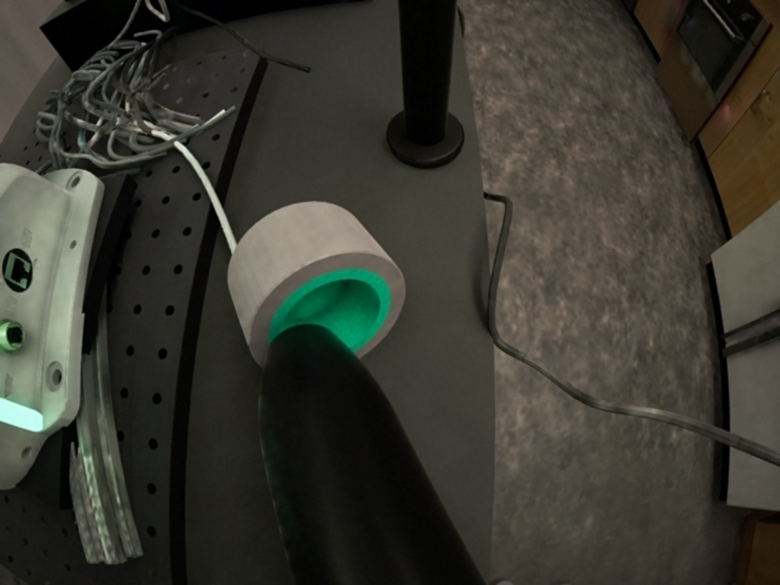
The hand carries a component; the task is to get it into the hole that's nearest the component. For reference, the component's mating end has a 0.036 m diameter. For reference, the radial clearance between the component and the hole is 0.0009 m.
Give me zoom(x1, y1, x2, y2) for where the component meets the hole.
zoom(150, 185, 550, 585)
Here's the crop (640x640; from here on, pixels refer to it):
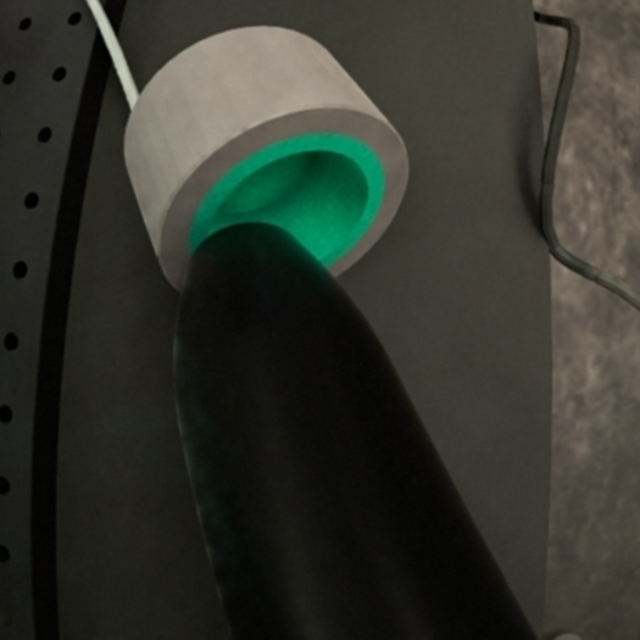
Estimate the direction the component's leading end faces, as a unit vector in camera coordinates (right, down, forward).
[-0.36, -0.56, 0.75]
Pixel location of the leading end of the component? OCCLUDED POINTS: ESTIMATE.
(243, 263)
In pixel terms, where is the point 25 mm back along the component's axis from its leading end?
(272, 353)
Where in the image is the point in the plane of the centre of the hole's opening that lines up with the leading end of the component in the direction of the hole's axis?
(237, 250)
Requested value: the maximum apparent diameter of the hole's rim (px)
174
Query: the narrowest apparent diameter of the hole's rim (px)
110
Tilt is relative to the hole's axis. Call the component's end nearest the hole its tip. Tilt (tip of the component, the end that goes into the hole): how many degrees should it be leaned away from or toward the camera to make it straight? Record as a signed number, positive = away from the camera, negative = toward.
-10°
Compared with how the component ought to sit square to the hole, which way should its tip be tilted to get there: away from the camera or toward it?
Toward it
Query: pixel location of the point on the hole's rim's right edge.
(367, 179)
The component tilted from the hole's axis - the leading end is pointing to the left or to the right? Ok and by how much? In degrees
6 deg right
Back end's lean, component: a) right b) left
b
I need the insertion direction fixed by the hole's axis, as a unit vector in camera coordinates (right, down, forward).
[-0.49, -0.63, 0.61]
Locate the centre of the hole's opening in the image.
(291, 220)
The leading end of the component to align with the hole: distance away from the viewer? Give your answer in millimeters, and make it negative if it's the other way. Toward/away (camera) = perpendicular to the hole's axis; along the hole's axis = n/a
-0.4
